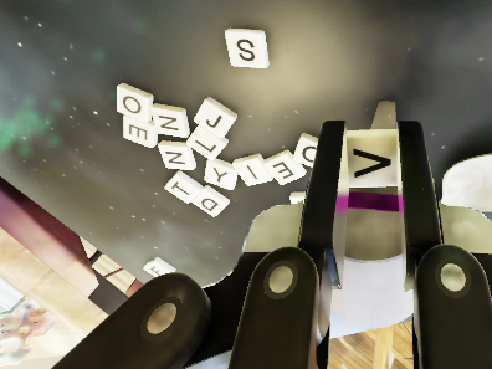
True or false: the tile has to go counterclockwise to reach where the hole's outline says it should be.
False.

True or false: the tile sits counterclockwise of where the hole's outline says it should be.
True.

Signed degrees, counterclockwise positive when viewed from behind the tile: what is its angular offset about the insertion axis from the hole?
+9.0

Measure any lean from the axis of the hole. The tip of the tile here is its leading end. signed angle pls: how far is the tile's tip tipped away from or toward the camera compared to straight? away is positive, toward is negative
-7.1°

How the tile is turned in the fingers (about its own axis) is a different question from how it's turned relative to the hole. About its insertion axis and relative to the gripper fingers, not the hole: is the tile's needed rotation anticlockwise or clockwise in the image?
clockwise

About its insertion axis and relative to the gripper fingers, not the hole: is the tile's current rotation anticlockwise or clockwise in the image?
anticlockwise
